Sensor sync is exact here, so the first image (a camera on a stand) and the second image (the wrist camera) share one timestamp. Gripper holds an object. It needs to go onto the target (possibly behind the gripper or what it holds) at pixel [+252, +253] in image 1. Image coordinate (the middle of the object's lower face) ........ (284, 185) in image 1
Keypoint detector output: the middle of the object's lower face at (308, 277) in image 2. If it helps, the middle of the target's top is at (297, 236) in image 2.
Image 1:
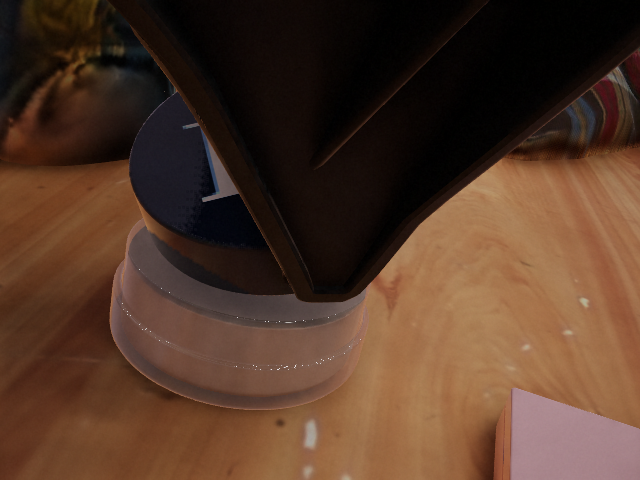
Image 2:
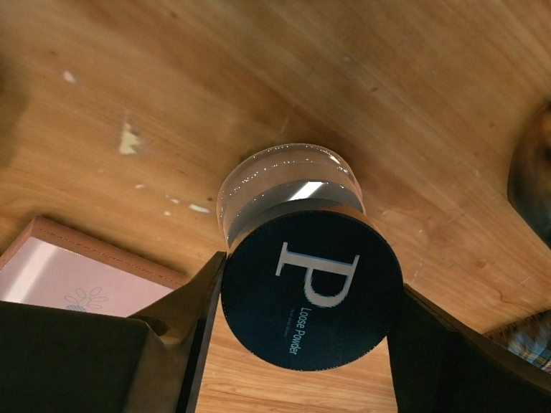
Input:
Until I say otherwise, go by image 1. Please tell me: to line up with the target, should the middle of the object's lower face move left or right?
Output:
Left
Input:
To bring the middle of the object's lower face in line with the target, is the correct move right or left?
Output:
Left
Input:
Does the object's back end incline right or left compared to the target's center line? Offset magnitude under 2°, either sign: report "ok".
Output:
Left
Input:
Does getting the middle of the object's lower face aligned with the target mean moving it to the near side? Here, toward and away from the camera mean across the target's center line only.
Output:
Yes
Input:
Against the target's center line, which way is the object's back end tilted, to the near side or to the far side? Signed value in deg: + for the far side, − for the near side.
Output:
-23
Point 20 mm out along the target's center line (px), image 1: (268, 174)
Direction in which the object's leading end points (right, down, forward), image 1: [0.09, 0.68, 0.73]
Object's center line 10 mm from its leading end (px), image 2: (311, 291)
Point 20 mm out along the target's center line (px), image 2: (310, 276)
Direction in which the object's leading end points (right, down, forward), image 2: [-0.01, -0.32, 0.95]
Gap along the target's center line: 16.9 mm
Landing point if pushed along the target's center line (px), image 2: (298, 244)
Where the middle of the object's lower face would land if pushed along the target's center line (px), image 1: (271, 251)
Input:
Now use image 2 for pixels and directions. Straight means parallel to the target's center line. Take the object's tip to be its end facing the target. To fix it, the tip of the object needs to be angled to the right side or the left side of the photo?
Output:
It needs to be angled to the left side.
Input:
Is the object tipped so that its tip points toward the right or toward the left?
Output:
Its tip points toward the right.
